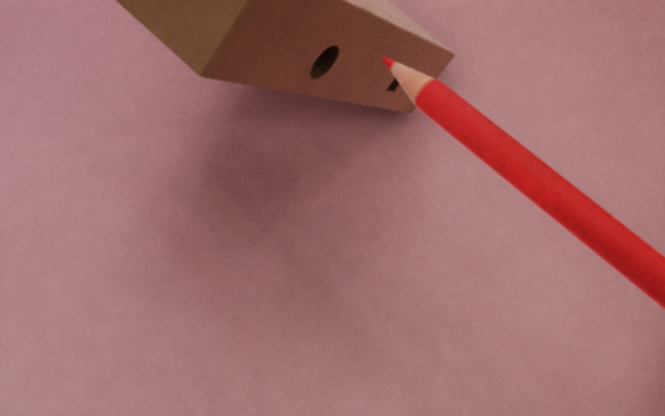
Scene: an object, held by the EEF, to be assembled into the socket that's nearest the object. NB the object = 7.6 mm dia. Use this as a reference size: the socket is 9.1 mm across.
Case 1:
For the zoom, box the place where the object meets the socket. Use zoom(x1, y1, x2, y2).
zoom(270, 0, 500, 230)
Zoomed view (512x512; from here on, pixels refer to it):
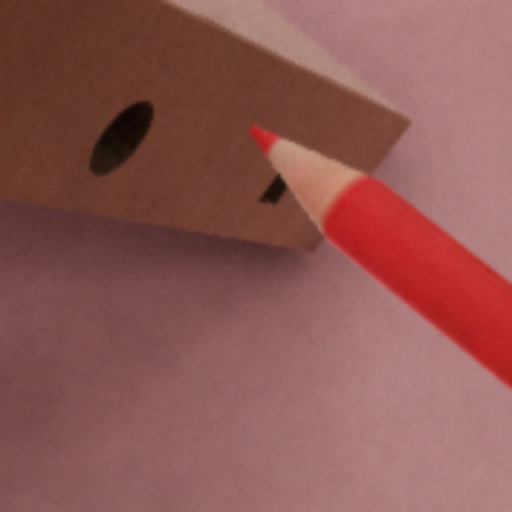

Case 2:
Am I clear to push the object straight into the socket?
No. Tilt the object's tail end 5 degrees away from the camera, pivoting on its leading end. Move the object 8.9 mm down in the image and 1.0 mm toward the camera. Then guide it straight in.
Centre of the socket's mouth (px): (121, 138)
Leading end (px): (251, 128)
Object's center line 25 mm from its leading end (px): (440, 280)
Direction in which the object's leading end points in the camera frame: [-0.68, -0.64, 0.36]
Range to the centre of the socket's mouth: 17.2 cm
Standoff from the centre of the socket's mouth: 9.7 mm
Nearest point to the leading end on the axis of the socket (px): (191, 197)
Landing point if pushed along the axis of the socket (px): (180, 71)
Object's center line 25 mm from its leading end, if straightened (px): (444, 285)
